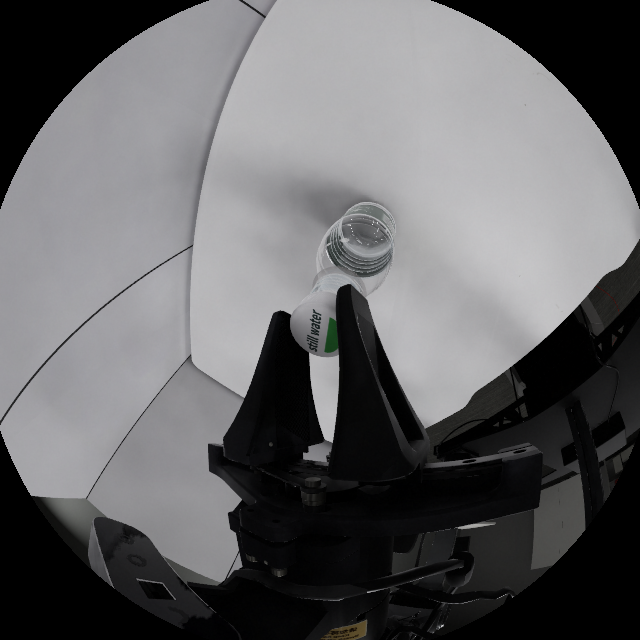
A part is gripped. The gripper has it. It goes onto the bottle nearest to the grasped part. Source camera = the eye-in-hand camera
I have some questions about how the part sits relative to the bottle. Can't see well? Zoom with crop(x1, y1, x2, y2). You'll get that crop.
crop(270, 280, 370, 380)
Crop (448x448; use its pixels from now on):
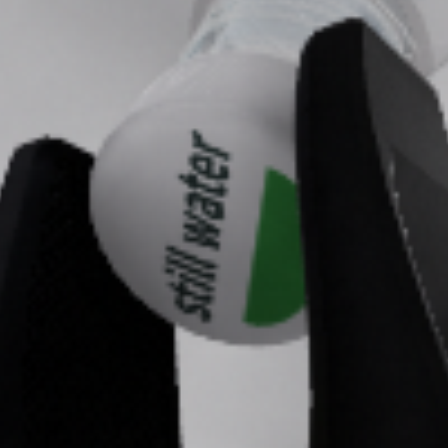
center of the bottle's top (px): x=272, y=129
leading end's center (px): x=255, y=177
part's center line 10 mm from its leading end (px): x=224, y=224
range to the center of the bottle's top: 12.1 cm
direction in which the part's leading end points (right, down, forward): [0.35, -0.50, 0.79]
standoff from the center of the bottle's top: 0.63 cm
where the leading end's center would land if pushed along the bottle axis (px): x=270, y=145
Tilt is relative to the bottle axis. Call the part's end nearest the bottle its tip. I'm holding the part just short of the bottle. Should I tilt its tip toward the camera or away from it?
Toward the camera.
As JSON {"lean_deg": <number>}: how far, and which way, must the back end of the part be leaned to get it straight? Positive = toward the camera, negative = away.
{"lean_deg": -4}
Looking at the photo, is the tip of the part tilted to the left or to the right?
To the right.
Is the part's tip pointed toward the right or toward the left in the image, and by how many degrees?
Toward the right, 5°
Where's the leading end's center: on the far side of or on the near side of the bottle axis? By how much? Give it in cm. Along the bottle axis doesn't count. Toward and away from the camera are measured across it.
far side, 0.23 cm
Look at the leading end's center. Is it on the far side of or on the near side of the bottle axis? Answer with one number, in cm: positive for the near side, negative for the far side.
-0.23
